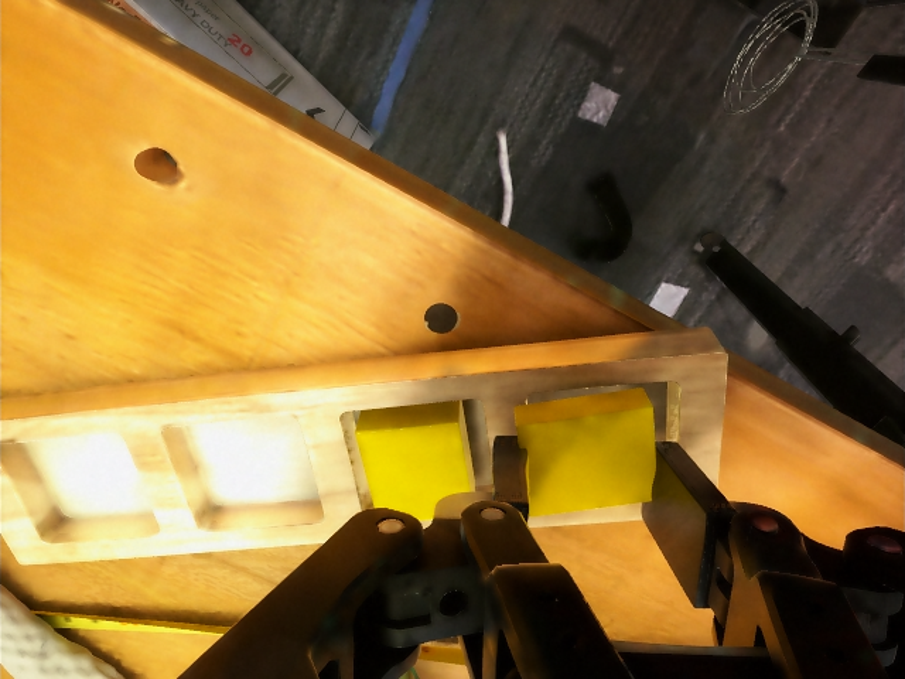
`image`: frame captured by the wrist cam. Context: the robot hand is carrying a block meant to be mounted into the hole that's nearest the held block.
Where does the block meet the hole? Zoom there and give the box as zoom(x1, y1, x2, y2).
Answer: zoom(340, 220, 770, 650)
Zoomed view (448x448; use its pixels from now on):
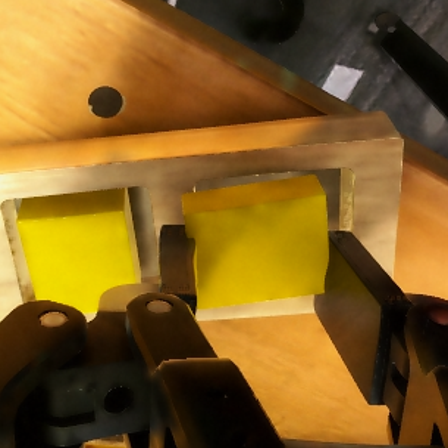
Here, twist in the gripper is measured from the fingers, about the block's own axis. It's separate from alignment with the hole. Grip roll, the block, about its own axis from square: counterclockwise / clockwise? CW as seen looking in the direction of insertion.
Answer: counterclockwise
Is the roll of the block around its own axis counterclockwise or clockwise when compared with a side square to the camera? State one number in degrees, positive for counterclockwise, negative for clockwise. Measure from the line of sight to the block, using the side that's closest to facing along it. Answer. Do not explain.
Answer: -8
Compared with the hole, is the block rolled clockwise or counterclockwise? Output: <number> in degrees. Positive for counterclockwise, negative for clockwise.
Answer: 3
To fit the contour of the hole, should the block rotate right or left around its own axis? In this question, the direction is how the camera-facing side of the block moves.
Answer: right
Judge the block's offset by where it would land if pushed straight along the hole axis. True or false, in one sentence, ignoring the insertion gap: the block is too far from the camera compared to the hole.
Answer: False, it is not too far from the camera.
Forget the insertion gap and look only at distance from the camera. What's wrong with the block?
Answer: Too close to the camera.
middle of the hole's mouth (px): (274, 236)
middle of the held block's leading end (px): (252, 231)
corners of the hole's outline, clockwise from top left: (193, 179), (353, 165), (349, 288), (203, 299)
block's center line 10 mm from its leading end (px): (258, 253)
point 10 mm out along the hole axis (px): (281, 260)
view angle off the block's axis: 31°
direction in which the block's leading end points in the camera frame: [0.03, -0.36, 0.93]
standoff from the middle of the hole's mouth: 9.6 mm
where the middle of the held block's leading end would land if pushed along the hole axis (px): (247, 209)
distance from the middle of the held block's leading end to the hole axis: 11.3 mm
